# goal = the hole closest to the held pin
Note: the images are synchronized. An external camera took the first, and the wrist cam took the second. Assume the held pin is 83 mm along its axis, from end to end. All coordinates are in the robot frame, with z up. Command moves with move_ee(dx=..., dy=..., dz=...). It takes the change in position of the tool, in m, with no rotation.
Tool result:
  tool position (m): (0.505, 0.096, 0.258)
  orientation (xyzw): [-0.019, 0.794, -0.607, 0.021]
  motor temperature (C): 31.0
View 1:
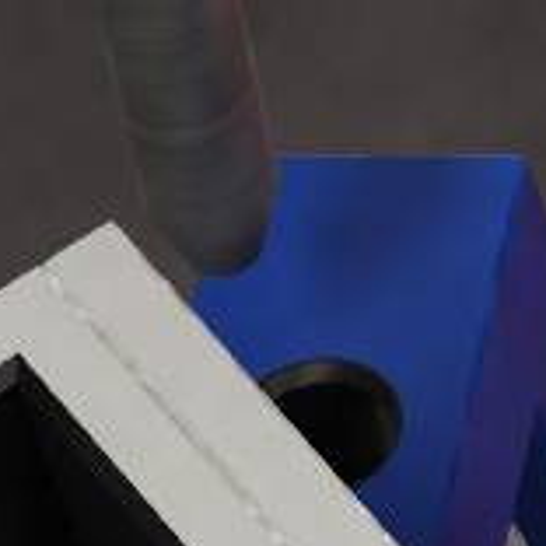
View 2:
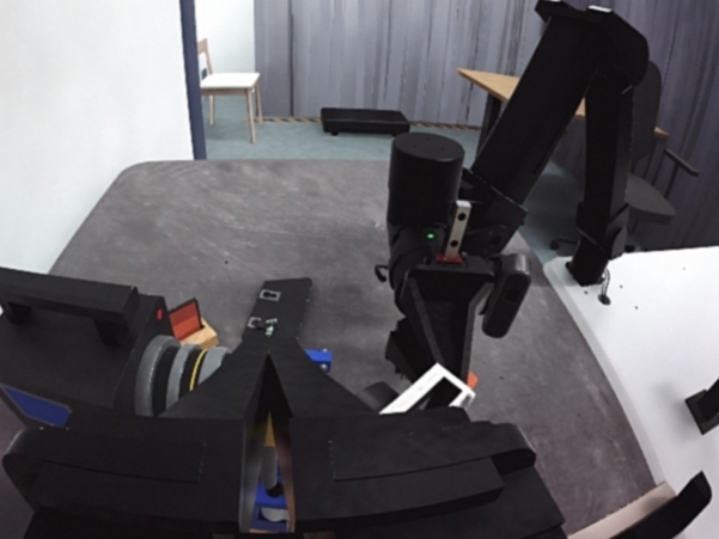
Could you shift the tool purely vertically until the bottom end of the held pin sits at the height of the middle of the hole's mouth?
move_ee(dx=0.000, dy=0.000, dz=-0.012)
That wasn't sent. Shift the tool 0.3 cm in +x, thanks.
move_ee(dx=0.003, dy=0.000, dz=0.000)
